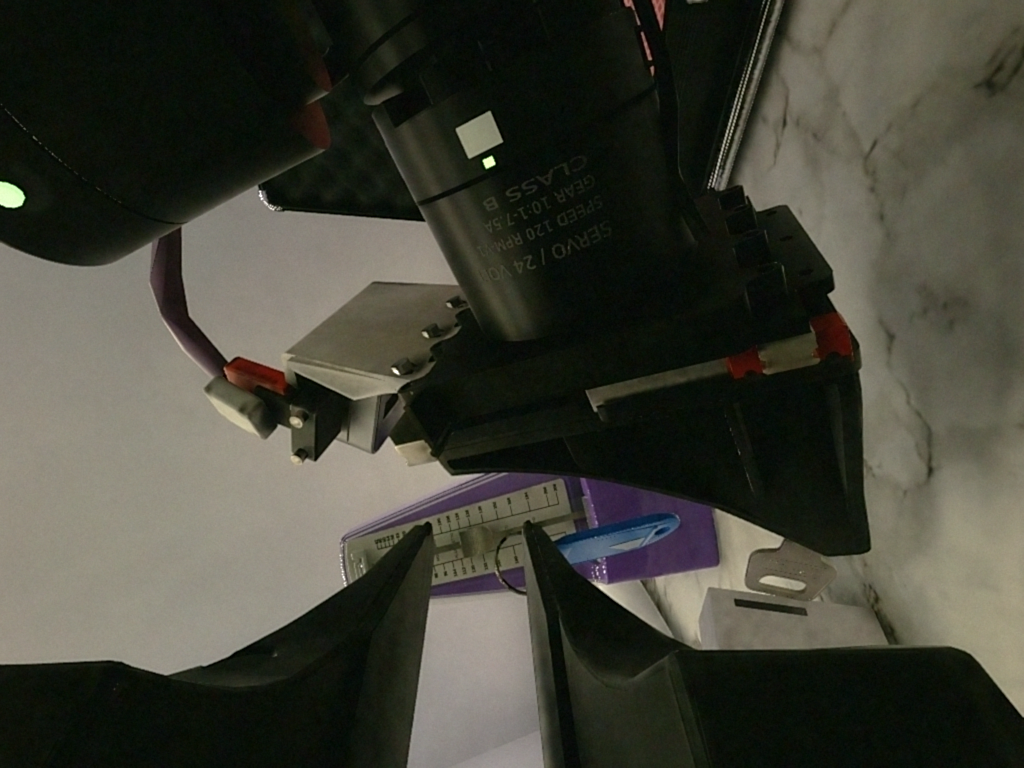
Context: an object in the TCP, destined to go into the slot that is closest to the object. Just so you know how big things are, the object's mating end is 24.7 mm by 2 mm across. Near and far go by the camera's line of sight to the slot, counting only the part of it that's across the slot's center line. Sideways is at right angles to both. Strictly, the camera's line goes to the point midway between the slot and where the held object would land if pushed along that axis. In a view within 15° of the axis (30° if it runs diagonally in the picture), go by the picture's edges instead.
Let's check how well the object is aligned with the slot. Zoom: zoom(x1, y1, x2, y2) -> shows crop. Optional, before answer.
zoom(640, 470, 880, 710)
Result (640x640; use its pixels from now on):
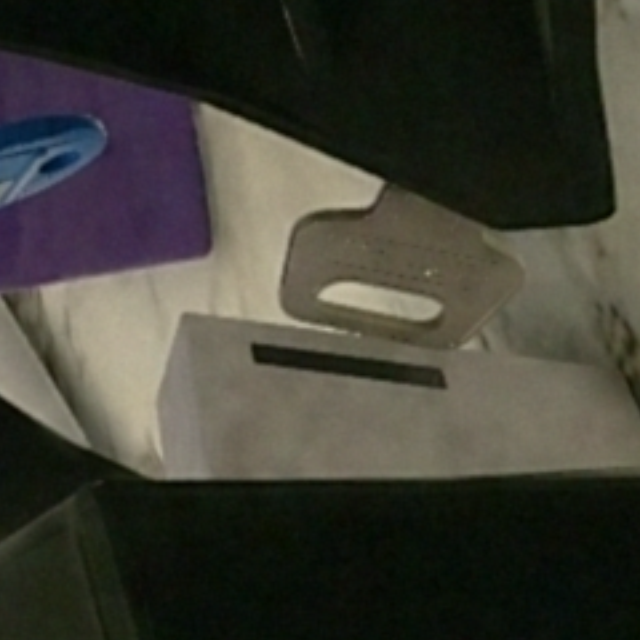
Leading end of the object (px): (363, 330)
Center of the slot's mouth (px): (347, 365)
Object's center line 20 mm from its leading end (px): (420, 231)
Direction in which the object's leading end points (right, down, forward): [-0.04, 0.82, 0.57]
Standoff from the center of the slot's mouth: 25 mm
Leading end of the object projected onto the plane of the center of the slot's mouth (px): (317, 440)
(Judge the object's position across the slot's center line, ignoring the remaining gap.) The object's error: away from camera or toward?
Toward the camera.
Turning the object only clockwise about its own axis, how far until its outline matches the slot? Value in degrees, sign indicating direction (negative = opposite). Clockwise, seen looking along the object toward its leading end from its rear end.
-3
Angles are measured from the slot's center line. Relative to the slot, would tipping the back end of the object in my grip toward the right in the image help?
No
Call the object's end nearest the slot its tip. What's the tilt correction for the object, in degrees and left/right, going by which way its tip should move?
4° right
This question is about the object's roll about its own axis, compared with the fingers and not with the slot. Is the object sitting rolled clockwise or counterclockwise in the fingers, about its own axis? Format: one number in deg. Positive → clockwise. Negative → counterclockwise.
-1
